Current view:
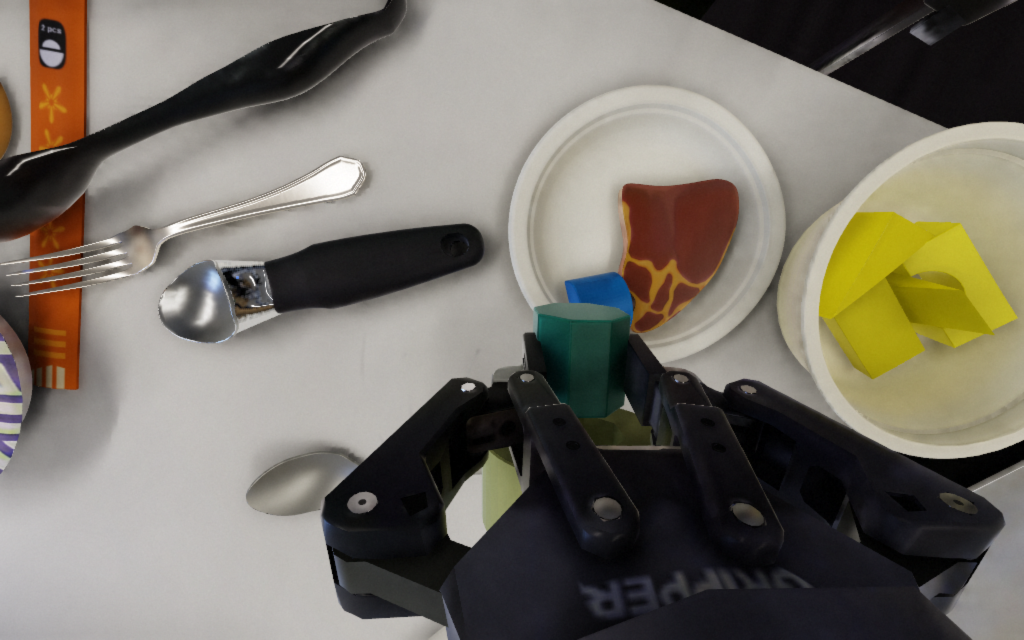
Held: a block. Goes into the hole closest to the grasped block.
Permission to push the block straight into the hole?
No. Tilt the block's rear end 5° away from the camera, pivoting on its leading end. Then push it straight in.
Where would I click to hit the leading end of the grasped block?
(576,399)
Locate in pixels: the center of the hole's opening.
(574,431)
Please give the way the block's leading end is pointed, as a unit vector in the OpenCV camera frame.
[-0.01, 0.97, 0.22]
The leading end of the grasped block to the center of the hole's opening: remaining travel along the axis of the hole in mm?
14 mm
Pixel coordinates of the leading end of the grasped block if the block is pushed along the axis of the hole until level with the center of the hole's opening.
(575,430)
